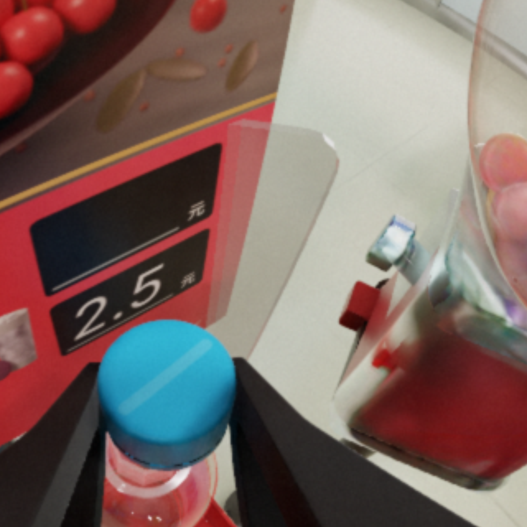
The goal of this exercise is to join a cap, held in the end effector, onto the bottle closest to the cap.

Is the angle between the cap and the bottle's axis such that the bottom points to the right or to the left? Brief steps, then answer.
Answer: Bottom at [166, 411]
20 mm back along its center line: [166, 377]
If it were straight, that would be at [174, 380]
The difference has a component of 8.4 px to the left
At about 4.93 px/mm, that's 8.4 / 4.93 = 1.7 mm
Its top leans asin(1.7 / 20) = 5° that way, so its bottom points to the right
So: Right

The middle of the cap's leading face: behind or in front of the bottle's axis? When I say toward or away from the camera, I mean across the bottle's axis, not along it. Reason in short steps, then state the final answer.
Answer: Bottom at [166, 411], bottle at [148, 435]
Gap along the axis ≈ 31.9 mm
Pushed straight on, it lands at [158, 445]
Its miss has a component of 7.7 px toward the viewer
Scale that way ≈ 3.17 px/mm
Offset = 7.7 / 3.17 = 2.4 mm
So: In front

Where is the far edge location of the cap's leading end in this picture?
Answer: [177, 358]

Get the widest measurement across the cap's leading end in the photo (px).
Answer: 124 px

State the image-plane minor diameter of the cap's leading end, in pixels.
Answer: 113 px

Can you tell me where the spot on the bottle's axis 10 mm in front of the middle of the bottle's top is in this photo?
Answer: [150, 426]

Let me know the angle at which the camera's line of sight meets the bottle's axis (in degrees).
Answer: 16°

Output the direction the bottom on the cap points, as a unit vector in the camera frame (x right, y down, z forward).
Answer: [0.03, 0.68, 0.74]

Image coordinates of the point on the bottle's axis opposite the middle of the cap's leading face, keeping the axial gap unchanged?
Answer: [155, 399]
